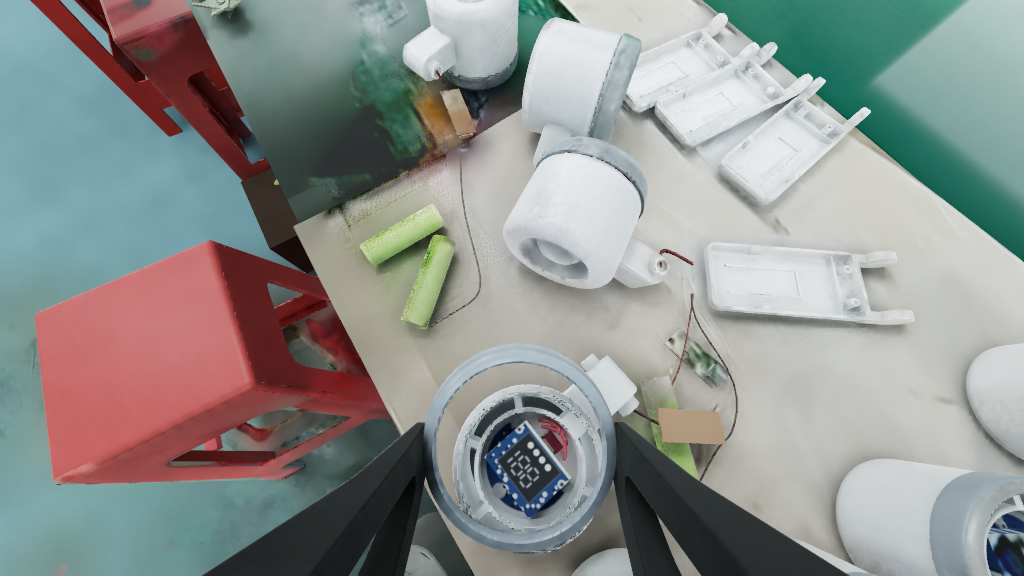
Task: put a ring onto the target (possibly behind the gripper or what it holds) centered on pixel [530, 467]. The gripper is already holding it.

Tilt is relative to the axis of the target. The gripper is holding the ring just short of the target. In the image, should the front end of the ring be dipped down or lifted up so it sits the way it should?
down
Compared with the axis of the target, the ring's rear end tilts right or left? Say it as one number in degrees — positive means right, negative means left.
-1
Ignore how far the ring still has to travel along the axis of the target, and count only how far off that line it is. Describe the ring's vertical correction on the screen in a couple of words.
Move it down
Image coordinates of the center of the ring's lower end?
(518,437)
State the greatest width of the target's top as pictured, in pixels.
161
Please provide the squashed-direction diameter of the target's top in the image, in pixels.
144
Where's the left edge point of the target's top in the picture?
(457,467)
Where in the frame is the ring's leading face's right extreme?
(612,437)
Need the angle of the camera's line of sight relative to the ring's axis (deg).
17
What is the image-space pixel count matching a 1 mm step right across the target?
2.8
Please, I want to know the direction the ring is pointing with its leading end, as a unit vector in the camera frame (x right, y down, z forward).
[0.01, 0.11, 0.99]
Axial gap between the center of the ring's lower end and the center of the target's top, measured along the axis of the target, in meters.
Unclear from nearly end-on: probably 0.0040 to 0.0190 m. A look from the side would settle it.
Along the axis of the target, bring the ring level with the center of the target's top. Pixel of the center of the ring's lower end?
(517,434)
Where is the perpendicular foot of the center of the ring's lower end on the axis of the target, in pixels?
(532,475)
